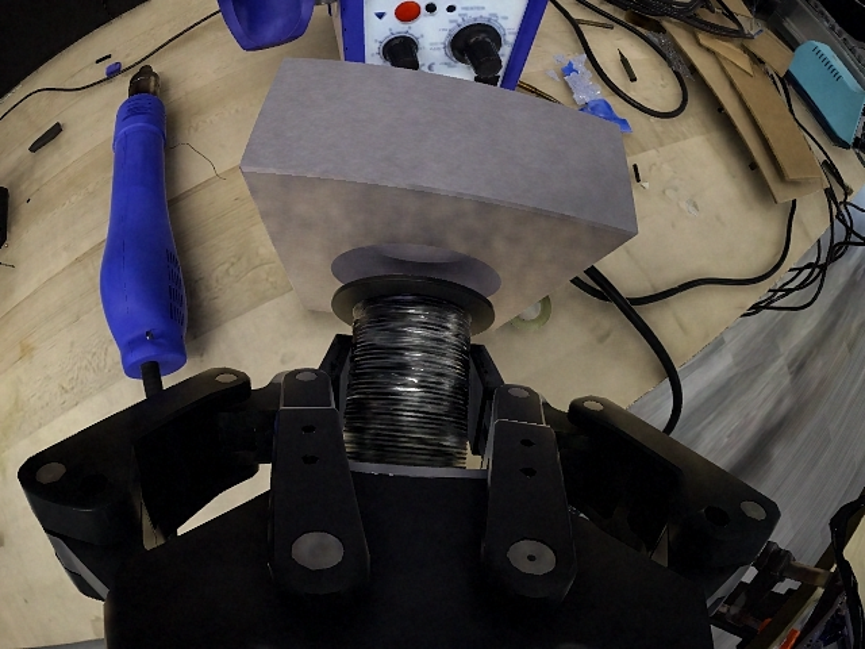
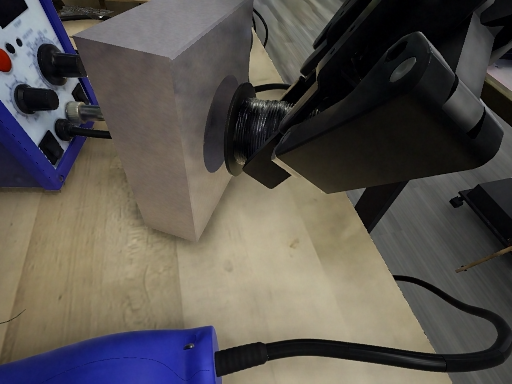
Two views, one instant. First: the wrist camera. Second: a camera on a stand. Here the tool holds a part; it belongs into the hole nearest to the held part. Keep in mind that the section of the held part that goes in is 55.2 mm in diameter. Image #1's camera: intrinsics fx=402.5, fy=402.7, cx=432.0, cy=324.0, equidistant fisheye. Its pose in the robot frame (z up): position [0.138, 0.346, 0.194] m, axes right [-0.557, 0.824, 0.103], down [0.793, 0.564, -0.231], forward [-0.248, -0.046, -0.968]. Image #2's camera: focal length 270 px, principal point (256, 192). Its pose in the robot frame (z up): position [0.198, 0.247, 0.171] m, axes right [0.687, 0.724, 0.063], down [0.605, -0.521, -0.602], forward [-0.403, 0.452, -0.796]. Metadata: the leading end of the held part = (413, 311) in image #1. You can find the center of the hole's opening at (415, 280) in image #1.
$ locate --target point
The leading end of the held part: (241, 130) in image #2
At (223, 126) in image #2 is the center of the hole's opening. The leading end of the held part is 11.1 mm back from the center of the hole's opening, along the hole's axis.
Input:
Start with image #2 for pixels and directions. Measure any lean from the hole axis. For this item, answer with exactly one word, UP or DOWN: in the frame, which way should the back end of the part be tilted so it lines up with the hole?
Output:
DOWN

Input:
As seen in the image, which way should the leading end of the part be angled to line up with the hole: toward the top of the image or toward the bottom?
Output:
top

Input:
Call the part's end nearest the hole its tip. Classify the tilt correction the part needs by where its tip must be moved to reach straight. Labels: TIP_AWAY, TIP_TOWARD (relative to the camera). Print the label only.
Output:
TIP_TOWARD

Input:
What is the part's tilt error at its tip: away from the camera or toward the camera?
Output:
The tip is off by 4° away from the camera.

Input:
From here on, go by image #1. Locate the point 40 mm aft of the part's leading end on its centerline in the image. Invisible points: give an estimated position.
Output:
(403, 431)

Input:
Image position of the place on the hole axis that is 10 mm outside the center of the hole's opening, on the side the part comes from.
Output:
(412, 308)

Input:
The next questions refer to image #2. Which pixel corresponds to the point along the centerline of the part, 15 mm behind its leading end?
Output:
(265, 134)

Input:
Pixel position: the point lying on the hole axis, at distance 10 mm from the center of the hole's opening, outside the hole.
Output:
(239, 130)

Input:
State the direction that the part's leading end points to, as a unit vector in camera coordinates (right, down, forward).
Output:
[-0.96, -0.20, 0.21]

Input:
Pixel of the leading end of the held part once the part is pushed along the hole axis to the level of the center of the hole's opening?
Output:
(223, 126)

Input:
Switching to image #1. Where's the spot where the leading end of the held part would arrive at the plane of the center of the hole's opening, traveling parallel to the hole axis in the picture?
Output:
(416, 280)

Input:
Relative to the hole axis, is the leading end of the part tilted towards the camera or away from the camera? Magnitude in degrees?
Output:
Away, 6°

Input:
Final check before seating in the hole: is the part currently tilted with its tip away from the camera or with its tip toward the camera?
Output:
It is tilted with its tip 6° away from the camera.
